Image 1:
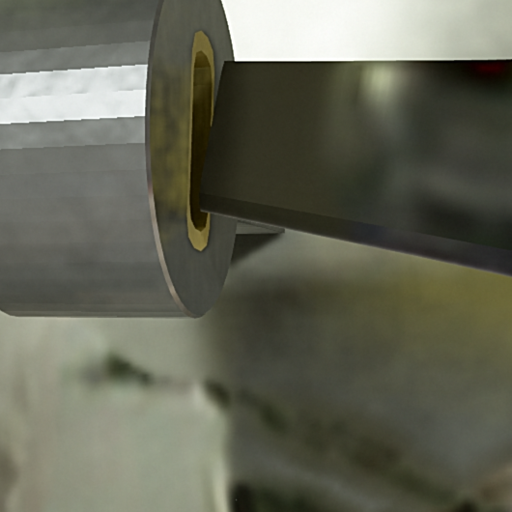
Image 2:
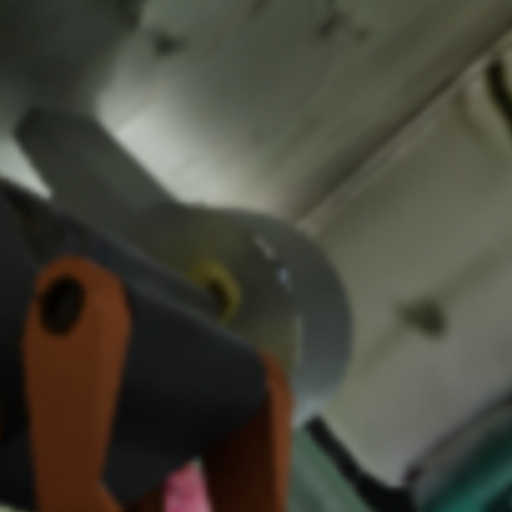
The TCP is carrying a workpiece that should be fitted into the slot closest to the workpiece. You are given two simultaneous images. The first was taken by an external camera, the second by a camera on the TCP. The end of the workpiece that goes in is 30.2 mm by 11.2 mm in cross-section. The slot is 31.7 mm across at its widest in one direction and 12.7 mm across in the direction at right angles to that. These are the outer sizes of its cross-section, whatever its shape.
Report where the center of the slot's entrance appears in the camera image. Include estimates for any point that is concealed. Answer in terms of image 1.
[201, 141]
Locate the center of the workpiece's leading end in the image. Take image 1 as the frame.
[213, 136]
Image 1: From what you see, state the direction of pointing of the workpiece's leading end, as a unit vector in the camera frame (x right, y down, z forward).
[-0.96, -0.15, 0.25]
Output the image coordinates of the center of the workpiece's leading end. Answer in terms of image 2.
[173, 324]
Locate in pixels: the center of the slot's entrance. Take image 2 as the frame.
[179, 322]
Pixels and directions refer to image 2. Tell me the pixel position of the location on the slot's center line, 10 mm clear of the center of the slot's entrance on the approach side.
[160, 323]
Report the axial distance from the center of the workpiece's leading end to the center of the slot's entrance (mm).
2.2
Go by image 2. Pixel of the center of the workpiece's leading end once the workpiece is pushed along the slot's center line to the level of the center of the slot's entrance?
[177, 324]
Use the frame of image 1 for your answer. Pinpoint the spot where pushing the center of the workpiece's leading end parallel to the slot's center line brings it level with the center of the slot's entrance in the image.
[201, 136]
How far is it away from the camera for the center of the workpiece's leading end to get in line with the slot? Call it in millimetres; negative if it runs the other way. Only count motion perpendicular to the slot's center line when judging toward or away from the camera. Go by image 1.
-0.2
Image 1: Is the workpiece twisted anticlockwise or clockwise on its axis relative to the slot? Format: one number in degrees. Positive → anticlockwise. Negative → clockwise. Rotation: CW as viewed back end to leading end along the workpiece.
-15
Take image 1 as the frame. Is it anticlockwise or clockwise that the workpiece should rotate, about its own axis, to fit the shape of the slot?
Anticlockwise
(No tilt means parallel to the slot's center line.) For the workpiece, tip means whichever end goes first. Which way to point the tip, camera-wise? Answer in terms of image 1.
Away from the camera.
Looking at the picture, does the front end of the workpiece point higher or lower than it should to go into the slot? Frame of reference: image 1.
higher
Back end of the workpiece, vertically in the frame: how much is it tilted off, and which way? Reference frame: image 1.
8°, down
